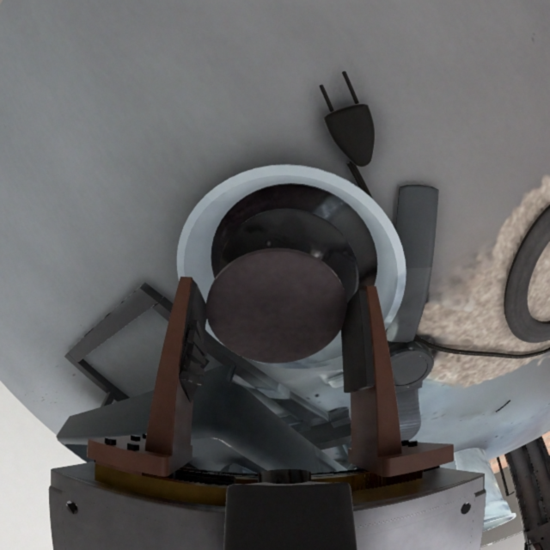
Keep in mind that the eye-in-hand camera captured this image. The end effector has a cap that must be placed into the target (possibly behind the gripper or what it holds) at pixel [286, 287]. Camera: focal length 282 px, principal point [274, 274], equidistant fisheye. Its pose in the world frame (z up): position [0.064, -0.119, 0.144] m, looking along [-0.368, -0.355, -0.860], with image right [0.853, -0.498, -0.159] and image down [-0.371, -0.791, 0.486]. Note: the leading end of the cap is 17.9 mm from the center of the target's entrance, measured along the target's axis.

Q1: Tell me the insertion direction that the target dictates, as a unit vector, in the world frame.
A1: [0.00, 0.00, -1.00]
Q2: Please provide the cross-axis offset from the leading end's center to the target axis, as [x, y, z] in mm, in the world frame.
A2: [1.7, -0.8, 0.0]
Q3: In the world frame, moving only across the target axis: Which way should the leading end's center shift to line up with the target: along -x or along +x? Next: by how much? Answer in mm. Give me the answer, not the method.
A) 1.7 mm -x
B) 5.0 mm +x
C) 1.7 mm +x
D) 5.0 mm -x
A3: C
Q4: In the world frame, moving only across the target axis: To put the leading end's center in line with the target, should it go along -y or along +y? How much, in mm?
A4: -y, 0.8 mm
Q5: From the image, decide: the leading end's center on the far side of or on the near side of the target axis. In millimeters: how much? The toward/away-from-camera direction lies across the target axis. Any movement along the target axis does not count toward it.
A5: Far side, 0.6 mm
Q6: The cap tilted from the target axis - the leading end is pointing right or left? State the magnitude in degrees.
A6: Left, 10°
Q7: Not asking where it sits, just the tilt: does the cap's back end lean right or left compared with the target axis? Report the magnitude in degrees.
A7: Right, 10°
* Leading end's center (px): [276, 310]
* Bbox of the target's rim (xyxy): [184, 176, 397, 364]
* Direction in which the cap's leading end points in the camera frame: [-0.02, -0.51, 0.86]
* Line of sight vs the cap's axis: 38°
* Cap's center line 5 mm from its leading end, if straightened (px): [274, 317]
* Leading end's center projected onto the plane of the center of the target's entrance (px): [282, 287]
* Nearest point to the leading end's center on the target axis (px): [281, 310]
